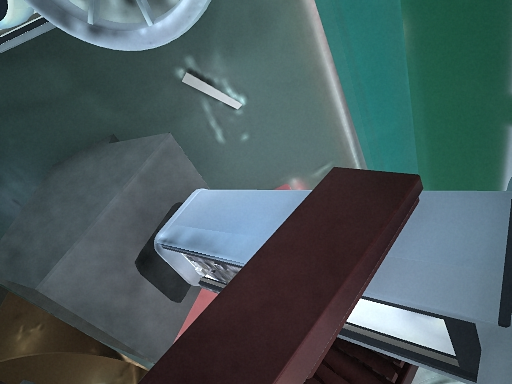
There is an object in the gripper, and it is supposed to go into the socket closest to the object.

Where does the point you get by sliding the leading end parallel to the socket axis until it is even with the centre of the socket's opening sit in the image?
(187, 235)
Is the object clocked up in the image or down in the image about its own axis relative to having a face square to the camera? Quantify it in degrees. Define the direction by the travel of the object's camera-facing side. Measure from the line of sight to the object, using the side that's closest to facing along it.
Up, 32 degrees
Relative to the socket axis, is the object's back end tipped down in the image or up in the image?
Down
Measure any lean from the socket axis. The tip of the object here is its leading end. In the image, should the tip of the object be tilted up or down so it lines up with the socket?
down
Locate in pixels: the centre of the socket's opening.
(179, 251)
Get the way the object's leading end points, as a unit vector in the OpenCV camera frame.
[-0.72, -0.01, 0.69]
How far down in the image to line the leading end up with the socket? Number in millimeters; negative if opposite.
7
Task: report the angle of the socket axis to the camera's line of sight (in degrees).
44 degrees
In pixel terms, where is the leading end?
(197, 236)
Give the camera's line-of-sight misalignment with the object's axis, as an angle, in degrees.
37 degrees
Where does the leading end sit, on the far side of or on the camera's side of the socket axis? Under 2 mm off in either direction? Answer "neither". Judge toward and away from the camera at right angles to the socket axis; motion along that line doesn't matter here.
Far side
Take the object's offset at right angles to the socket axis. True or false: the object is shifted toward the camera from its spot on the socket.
False
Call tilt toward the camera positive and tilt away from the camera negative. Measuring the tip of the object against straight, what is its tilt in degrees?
-10°
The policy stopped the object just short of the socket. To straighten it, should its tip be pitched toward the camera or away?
Its tip should be pitched toward the camera.
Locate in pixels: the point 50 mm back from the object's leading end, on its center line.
(294, 253)
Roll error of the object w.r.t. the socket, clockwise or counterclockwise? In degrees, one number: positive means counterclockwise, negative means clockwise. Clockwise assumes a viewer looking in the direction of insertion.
-2
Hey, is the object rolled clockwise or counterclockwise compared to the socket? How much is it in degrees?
Clockwise, 2 degrees
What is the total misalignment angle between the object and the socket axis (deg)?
11 degrees
